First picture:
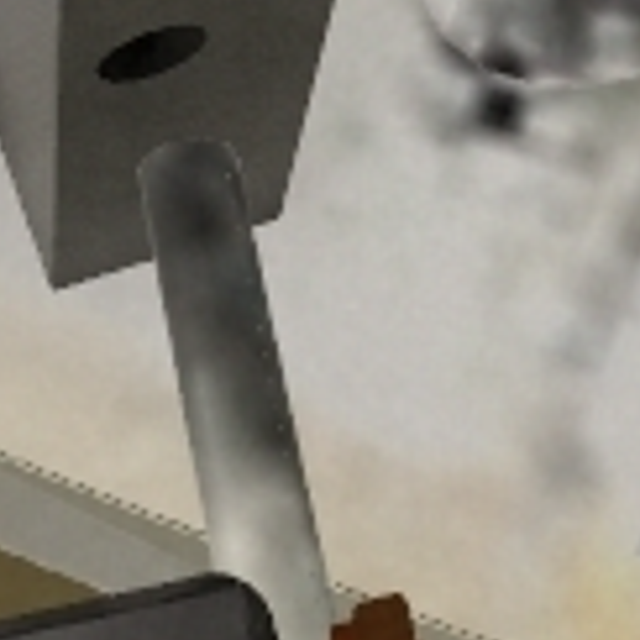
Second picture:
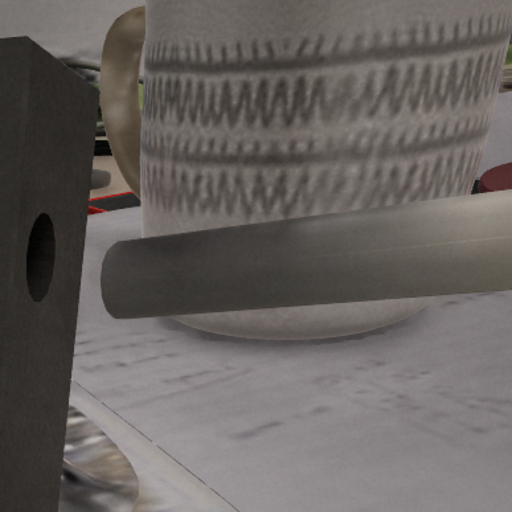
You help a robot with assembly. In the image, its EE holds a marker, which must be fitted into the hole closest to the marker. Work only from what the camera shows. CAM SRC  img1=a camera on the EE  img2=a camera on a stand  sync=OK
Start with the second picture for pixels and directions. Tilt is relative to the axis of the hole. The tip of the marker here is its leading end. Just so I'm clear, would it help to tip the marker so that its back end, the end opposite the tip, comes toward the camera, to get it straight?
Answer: No

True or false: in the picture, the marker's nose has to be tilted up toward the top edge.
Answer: True

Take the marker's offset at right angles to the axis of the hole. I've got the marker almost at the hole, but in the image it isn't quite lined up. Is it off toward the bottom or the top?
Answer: bottom

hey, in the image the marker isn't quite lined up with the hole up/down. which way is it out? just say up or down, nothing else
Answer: down

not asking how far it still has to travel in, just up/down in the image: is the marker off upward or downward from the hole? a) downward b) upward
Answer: a
